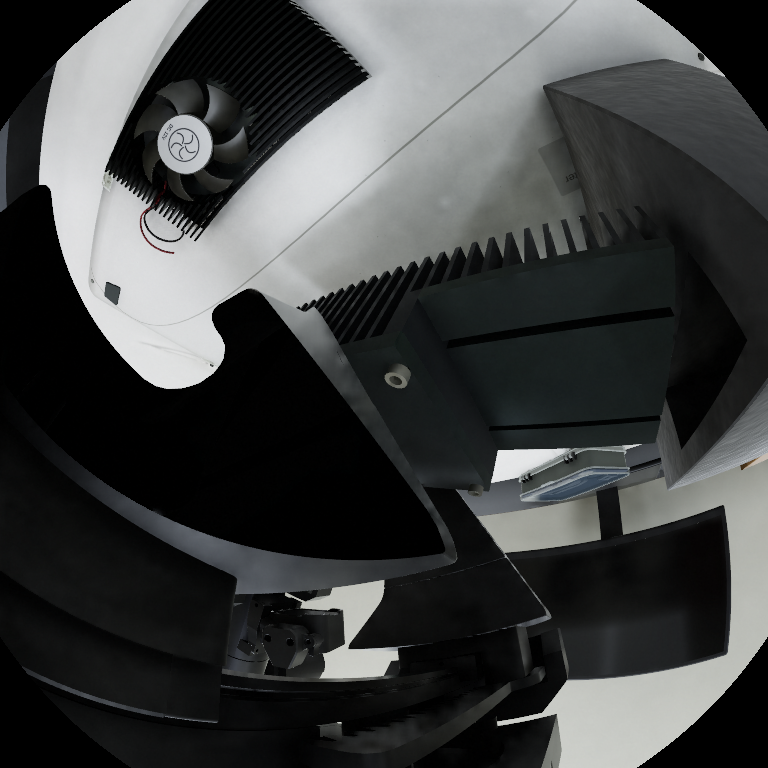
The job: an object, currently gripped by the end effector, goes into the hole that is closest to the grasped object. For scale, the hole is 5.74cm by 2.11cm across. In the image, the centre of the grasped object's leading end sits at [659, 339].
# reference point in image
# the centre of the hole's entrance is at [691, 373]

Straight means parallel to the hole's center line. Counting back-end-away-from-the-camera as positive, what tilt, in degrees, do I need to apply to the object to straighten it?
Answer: -5 degrees
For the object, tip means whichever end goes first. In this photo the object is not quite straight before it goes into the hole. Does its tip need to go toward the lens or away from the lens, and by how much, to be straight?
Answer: Away from the lens, 5°
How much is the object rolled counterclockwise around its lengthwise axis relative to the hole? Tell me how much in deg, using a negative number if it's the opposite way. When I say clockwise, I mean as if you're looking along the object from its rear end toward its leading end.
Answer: 14
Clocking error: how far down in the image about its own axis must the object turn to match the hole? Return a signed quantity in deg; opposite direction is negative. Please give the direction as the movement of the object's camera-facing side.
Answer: 14
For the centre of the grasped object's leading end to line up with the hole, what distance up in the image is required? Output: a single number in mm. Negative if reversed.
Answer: -9.9
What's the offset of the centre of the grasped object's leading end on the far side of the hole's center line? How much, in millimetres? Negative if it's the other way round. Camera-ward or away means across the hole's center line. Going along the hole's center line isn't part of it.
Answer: -3.3
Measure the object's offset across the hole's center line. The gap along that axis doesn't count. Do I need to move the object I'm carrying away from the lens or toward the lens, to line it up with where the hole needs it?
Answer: I need to move it away from the lens.
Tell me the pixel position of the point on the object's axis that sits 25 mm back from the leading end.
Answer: [561, 351]
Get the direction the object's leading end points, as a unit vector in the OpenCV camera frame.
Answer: [0.79, -0.09, -0.61]
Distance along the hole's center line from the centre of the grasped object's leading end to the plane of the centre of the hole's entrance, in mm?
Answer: 7.7 mm
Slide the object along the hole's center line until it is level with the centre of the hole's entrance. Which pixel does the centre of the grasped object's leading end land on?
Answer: [685, 330]
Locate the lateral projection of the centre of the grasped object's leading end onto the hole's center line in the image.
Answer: [666, 381]
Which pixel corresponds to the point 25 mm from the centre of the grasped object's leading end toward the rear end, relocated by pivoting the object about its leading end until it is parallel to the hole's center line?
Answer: [565, 368]
